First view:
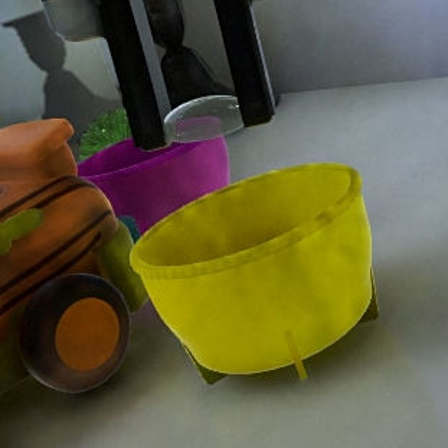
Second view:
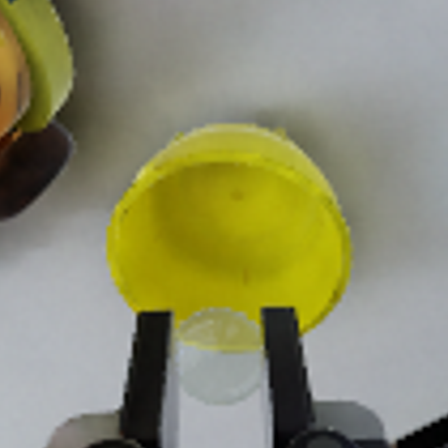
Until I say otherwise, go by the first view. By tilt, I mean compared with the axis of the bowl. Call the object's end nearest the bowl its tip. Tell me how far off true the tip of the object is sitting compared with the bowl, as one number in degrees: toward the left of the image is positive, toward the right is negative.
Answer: 7°

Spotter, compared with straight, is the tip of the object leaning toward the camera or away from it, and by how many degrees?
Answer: Toward the camera, 24°

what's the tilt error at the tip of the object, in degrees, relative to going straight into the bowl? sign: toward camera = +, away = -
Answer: +24°

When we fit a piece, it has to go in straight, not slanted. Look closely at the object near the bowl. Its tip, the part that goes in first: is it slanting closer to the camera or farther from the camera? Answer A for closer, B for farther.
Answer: A

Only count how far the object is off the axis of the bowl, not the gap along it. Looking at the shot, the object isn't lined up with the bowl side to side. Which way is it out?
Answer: Left

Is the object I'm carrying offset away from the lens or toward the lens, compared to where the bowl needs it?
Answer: It's offset toward the lens.

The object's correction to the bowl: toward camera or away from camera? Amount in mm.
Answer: Away from camera, 7 mm.
